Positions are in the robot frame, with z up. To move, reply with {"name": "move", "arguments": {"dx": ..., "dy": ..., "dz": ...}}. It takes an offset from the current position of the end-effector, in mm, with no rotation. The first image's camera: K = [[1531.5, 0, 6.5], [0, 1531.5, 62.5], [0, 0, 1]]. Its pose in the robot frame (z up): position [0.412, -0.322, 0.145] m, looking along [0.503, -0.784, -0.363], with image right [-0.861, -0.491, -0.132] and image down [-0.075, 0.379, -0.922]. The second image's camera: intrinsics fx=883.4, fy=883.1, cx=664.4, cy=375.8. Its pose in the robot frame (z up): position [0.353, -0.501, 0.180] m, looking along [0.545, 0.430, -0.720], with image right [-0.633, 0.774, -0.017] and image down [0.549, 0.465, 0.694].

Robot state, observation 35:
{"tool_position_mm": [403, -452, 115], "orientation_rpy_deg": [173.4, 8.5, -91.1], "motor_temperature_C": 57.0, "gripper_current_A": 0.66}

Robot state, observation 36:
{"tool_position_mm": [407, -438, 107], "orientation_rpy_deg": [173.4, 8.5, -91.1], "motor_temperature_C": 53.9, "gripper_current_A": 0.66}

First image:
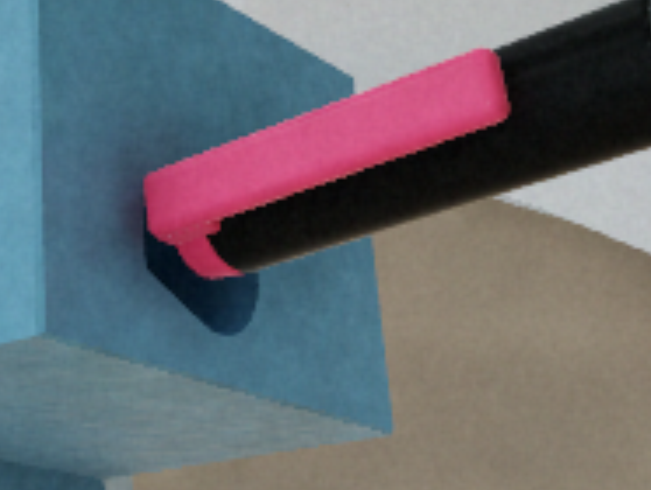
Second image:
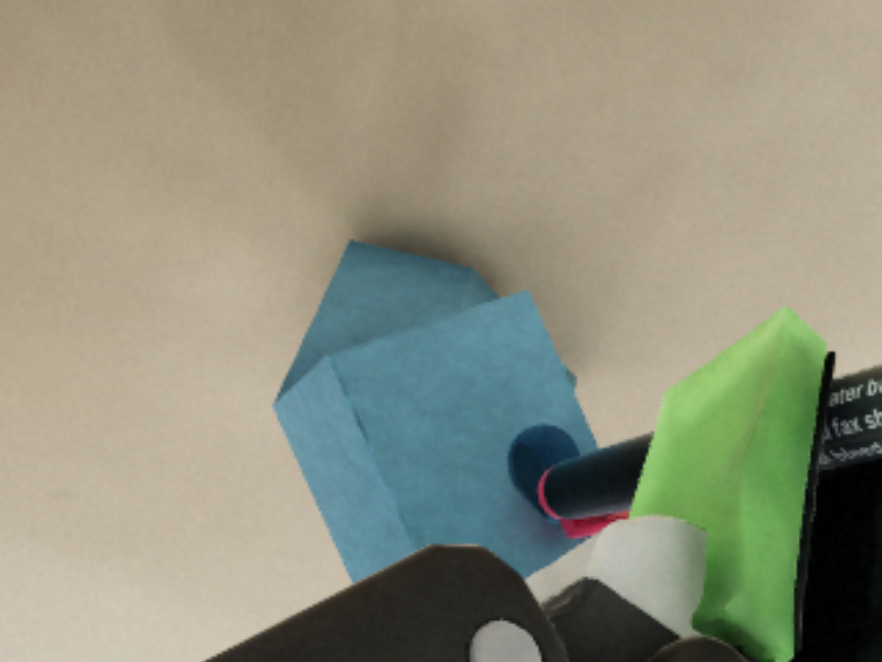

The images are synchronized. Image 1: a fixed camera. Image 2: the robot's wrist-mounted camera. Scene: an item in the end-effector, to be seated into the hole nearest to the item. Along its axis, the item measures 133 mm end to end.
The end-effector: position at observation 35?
[403, -452, 115]
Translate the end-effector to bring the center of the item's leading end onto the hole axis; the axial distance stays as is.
{"name": "move", "arguments": {"dx": -2, "dy": -4, "dz": -4}}
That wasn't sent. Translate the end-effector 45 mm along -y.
{"name": "move", "arguments": {"dx": 0, "dy": -45, "dz": 0}}
